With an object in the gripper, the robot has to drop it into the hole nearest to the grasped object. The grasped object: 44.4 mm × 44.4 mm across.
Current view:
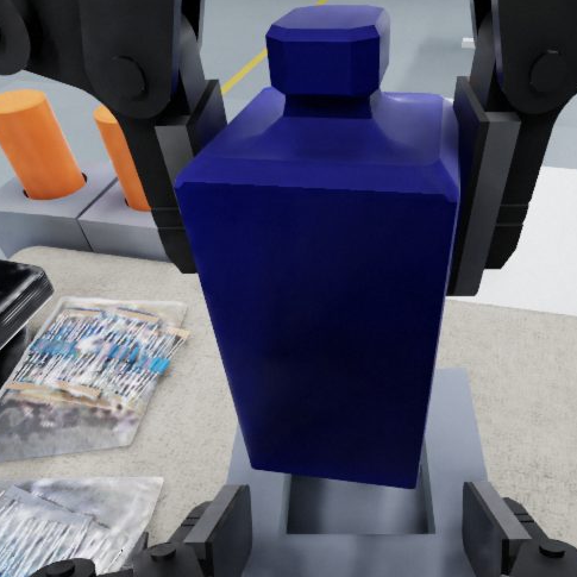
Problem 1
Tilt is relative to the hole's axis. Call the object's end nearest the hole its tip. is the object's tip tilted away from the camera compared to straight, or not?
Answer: no
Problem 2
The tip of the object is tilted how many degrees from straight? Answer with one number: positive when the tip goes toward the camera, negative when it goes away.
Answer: +5°
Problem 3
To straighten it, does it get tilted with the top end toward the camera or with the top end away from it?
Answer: Top toward
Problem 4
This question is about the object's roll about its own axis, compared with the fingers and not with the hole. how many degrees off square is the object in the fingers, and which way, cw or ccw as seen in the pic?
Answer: 10° cw
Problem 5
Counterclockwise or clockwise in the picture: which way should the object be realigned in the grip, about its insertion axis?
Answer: counterclockwise
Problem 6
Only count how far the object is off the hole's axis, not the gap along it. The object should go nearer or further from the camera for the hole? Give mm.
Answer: Further, 1.7 mm.
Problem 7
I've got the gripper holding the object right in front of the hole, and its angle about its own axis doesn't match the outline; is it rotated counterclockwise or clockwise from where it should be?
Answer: It's rotated 9° clockwise from where it should be.
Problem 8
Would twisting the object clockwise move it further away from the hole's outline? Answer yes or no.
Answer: Yes
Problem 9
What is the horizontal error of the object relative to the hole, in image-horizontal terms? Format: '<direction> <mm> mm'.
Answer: left 3.1 mm
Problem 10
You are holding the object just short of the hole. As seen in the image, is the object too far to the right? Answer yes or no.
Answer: No
